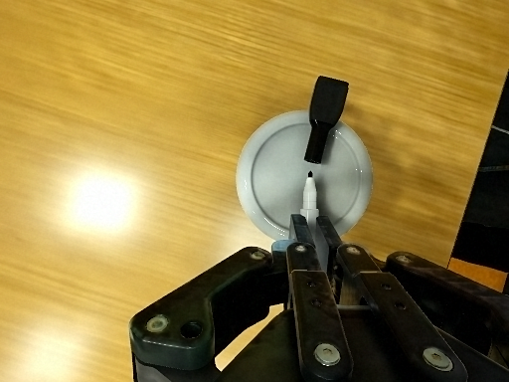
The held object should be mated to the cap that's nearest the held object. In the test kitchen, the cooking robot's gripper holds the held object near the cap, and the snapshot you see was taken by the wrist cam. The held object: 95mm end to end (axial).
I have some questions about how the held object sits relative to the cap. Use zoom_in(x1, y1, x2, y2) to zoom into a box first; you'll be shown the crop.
zoom_in(260, 130, 360, 230)
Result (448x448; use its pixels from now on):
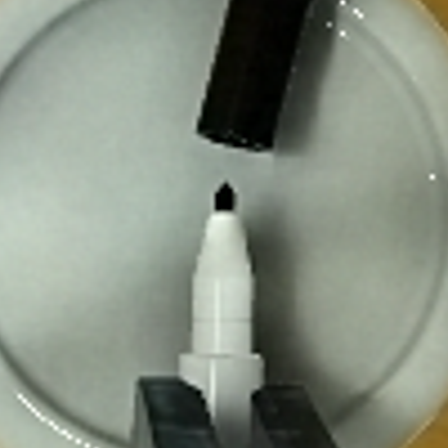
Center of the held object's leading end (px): [225, 180]
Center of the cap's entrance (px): [233, 142]
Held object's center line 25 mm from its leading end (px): [220, 387]
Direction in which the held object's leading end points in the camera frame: [0.03, -1.00, 0.04]
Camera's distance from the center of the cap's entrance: 17.8 cm
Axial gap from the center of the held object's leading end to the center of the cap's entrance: 5.3 mm
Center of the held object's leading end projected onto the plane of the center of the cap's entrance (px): [236, 138]
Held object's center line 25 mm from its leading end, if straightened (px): [174, 380]

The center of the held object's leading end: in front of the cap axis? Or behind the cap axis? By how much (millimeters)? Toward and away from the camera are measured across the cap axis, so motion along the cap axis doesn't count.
Hard to tell from this view: somewhere between 7.0 mm in front and 10.0 mm behind. I'd look again from closer, or from another side.
